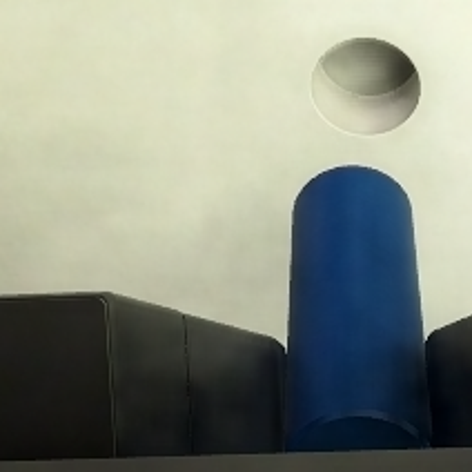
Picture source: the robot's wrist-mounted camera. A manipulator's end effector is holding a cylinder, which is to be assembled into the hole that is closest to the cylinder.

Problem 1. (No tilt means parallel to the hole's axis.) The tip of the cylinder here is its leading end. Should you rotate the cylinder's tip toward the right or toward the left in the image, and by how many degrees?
Toward the right, 4°
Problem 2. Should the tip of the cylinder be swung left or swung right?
It should be swung right.
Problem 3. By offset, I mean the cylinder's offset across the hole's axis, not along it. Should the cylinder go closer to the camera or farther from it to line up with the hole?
Closer
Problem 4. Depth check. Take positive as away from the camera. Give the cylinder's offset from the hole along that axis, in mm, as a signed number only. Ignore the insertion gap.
+2
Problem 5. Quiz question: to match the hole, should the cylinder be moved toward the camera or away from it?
Toward it
